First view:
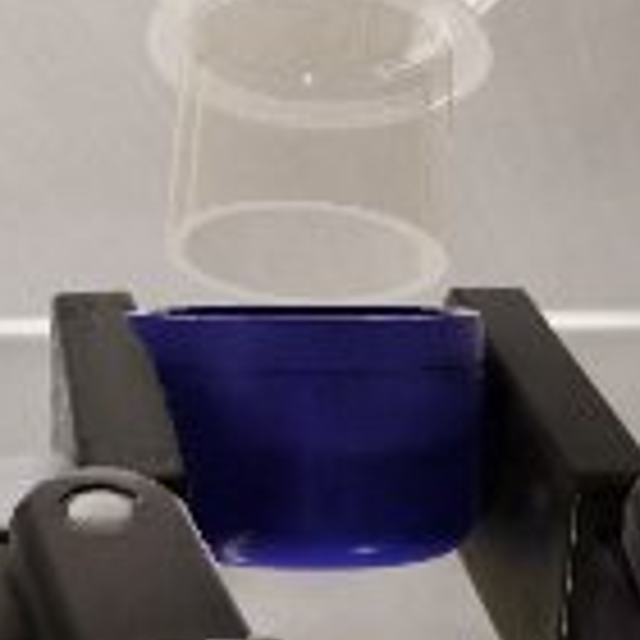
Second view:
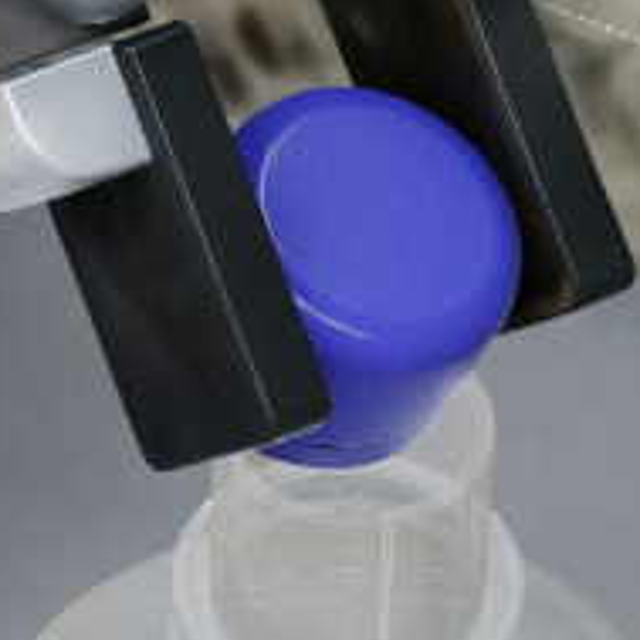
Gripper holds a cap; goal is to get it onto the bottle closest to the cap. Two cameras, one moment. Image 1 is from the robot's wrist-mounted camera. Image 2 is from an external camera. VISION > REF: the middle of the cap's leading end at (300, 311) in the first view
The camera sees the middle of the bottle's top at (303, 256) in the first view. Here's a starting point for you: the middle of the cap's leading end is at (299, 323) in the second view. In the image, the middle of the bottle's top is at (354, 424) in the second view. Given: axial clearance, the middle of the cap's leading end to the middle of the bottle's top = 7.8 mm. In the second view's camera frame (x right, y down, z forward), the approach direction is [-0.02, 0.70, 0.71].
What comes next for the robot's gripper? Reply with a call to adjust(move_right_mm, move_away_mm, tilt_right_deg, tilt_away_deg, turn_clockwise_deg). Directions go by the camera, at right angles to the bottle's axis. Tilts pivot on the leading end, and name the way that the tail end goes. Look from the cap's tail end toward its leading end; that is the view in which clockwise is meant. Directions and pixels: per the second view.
adjust(5.2, -4.7, -20, 12, 0)
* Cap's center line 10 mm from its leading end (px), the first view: (302, 429)
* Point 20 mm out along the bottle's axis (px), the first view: (289, 473)
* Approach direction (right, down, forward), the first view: [0.12, -0.91, 0.40]
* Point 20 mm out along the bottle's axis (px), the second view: (360, 268)
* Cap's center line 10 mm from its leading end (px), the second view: (338, 268)
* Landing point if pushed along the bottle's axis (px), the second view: (297, 383)
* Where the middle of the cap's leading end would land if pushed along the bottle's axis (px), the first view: (306, 226)

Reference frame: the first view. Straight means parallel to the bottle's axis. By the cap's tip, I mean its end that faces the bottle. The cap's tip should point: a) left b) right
b
